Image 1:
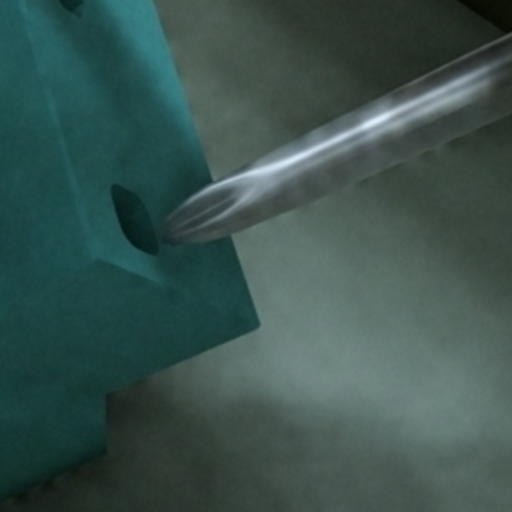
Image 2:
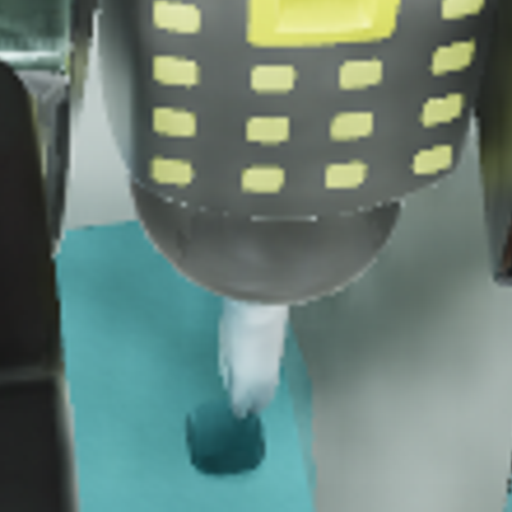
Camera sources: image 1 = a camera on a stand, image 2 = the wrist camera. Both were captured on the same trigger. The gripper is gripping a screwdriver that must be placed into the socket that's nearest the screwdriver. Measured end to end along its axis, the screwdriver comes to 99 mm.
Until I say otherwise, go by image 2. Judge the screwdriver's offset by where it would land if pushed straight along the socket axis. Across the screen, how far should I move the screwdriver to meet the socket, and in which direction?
2.1 mm to the left

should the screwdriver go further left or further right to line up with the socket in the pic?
further left

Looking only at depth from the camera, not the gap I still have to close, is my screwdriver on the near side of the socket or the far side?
It's on the far side.

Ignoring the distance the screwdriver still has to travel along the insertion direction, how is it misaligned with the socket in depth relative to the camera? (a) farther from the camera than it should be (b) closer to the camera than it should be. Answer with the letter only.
a

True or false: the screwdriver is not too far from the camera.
False

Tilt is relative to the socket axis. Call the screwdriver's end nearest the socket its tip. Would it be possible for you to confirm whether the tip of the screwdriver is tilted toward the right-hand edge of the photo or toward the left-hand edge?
It is tilted toward the left-hand edge.

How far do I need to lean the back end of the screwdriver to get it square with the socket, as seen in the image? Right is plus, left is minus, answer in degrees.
-3°

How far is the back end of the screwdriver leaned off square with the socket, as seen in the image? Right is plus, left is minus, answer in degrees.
3°
